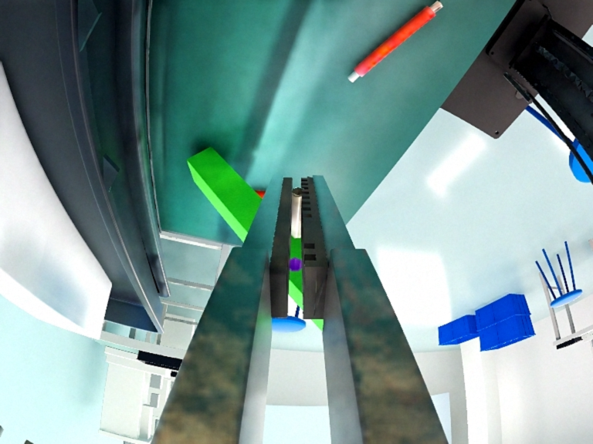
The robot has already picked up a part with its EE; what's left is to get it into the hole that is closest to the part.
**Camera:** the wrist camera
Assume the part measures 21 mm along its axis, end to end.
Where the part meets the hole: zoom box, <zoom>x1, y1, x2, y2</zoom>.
<zoom>260, 180, 380, 300</zoom>
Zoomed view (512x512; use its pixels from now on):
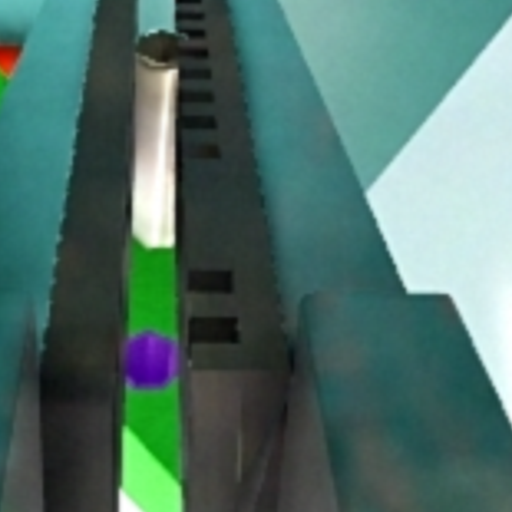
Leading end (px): (157, 228)
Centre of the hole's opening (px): (148, 360)
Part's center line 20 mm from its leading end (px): (162, 58)
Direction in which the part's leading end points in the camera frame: [-0.01, 0.61, 0.79]
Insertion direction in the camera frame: [-0.02, 0.57, 0.82]
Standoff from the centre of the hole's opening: 14.5 mm
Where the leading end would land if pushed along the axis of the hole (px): (154, 314)

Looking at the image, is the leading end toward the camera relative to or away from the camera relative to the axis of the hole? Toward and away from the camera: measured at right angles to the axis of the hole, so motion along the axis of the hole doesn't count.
Away

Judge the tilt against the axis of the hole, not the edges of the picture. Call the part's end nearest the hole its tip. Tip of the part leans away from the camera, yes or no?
No

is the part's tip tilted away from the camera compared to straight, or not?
no
